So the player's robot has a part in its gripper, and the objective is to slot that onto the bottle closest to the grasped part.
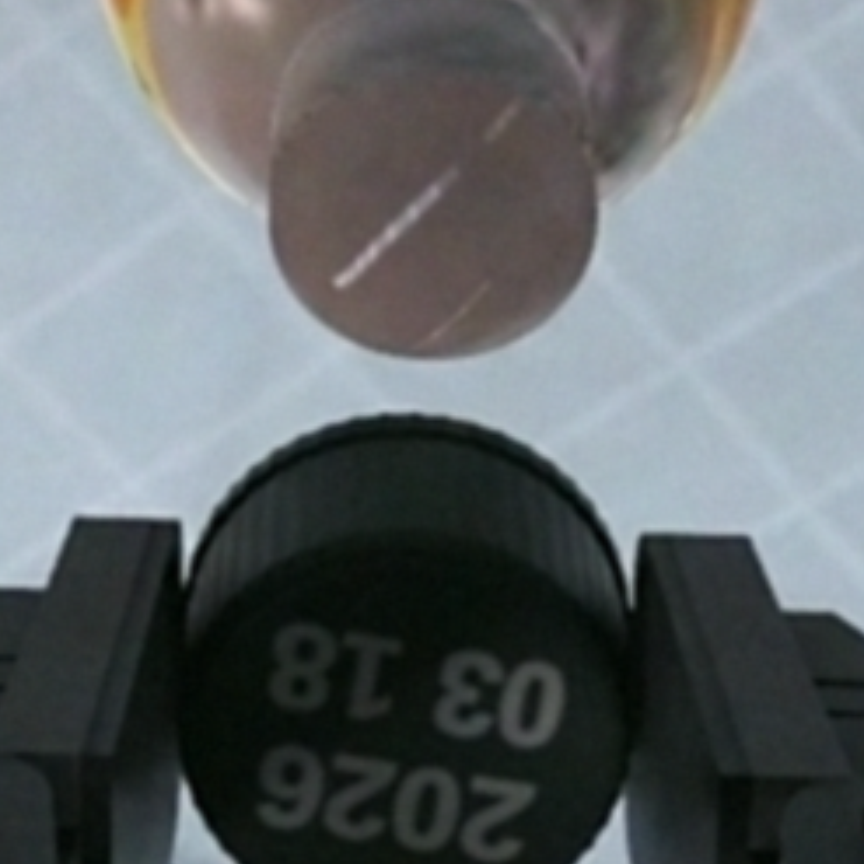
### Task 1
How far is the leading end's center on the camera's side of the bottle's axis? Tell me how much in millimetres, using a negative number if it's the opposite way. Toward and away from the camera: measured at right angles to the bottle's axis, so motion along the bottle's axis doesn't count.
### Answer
-14.9
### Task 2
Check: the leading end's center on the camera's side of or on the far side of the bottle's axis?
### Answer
far side
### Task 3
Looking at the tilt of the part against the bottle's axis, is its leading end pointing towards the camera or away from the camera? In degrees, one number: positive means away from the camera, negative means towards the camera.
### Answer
10.7
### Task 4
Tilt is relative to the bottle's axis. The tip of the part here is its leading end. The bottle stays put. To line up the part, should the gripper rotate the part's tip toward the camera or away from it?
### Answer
Rotate the tip 10.7° toward the camera.
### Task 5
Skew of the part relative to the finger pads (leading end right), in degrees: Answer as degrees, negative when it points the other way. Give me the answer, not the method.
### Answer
0.2
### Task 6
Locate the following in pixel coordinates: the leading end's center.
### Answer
[405, 615]
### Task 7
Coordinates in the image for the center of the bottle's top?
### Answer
[432, 222]
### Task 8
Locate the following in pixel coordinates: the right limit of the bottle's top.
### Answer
[600, 221]
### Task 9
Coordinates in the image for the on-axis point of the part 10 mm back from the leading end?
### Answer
[405, 690]
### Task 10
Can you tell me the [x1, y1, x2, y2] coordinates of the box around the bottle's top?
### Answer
[267, 75, 598, 359]
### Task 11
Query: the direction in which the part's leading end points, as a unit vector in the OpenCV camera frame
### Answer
[0.04, -0.32, 0.95]
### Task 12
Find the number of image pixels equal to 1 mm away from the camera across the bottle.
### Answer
11.5
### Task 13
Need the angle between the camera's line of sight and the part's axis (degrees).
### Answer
28.6
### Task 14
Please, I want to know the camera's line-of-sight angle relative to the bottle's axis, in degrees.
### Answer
30.2
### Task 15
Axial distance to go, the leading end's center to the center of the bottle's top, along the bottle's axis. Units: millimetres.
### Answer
27.8 mm
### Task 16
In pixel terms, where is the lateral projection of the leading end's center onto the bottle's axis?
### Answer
[436, 436]
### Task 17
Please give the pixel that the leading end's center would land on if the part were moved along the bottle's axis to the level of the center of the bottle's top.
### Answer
[405, 387]
